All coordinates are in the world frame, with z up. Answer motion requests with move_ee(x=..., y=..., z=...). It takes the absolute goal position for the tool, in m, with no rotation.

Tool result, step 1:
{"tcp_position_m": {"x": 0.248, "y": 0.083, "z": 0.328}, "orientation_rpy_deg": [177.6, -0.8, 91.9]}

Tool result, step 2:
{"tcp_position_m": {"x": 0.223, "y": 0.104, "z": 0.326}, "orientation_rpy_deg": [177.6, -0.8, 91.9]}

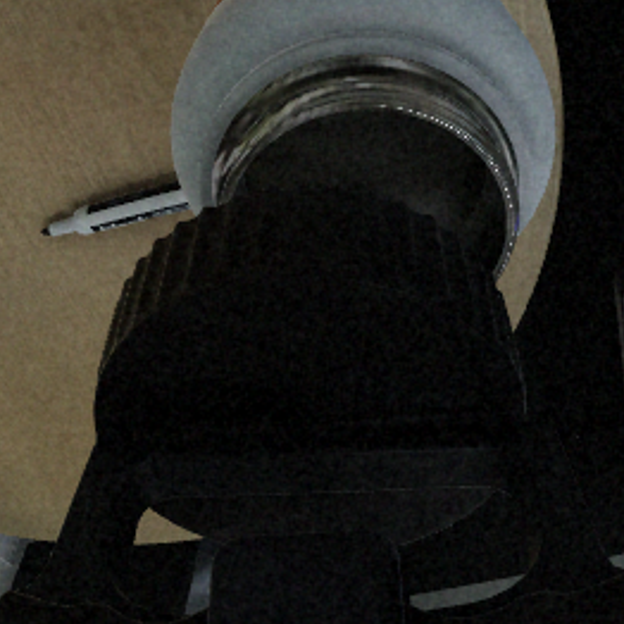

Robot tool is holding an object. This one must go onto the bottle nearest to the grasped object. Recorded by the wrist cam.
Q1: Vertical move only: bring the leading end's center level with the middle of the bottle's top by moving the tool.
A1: move_ee(x=0.223, y=0.104, z=0.301)
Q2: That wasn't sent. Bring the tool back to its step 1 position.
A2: move_ee(x=0.248, y=0.083, z=0.328)
